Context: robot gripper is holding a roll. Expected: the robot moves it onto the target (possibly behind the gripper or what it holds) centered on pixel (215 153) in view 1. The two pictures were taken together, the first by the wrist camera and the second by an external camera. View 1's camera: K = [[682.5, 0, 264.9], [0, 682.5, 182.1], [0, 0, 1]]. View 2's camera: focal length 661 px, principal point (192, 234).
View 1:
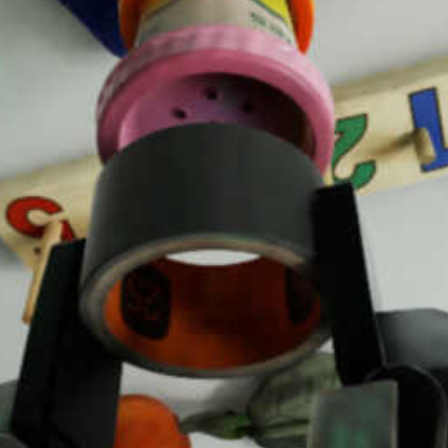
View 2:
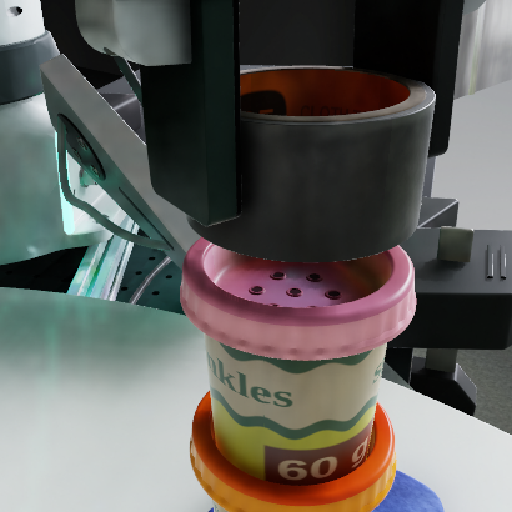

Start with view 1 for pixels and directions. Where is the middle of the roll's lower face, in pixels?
(212, 207)
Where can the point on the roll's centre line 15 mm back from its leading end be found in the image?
(212, 267)
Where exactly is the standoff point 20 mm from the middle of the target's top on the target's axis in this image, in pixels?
(214, 225)
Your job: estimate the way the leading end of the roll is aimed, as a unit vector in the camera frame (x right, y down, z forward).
[-0.05, -0.72, 0.69]
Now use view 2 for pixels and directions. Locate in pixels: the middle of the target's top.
(294, 256)
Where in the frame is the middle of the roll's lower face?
(298, 212)
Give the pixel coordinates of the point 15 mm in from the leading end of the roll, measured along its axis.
(301, 142)
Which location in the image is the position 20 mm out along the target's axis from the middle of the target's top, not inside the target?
(295, 169)
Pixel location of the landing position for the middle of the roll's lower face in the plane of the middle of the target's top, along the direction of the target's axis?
(298, 263)
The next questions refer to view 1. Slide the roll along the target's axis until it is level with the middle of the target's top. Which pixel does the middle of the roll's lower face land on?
(213, 166)
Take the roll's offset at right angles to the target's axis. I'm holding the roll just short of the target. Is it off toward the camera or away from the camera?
It's off away from the camera.
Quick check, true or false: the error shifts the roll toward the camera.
False
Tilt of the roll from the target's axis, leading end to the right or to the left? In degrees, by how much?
1° left
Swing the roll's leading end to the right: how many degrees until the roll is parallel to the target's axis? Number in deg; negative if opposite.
1
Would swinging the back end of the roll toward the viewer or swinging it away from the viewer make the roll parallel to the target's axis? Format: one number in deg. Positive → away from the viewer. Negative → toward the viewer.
-1
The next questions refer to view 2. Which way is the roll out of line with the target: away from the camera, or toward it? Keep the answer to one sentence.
It is out of line toward the camera.
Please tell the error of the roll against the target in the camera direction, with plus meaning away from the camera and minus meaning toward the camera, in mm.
-3.6 mm
